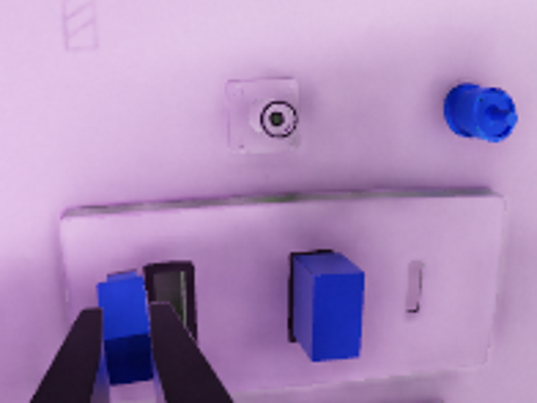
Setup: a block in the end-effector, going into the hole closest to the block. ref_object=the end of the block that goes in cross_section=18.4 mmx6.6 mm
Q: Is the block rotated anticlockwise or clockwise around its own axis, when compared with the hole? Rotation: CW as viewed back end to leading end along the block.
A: Anticlockwise
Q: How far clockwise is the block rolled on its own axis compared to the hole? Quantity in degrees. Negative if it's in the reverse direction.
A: -6
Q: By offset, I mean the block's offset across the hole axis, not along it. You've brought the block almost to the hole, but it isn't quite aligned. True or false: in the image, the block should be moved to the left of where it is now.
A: False
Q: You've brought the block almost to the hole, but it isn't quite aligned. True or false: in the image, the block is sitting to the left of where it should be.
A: True
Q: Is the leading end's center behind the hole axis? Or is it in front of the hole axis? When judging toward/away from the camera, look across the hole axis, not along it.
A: In front
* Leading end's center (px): [128, 309]
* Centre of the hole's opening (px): [171, 310]
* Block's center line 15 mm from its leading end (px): [129, 336]
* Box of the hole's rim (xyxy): [153, 270, 188, 347]
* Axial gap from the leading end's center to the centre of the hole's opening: 11 mm
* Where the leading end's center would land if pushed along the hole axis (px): [128, 292]
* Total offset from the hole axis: 11 mm
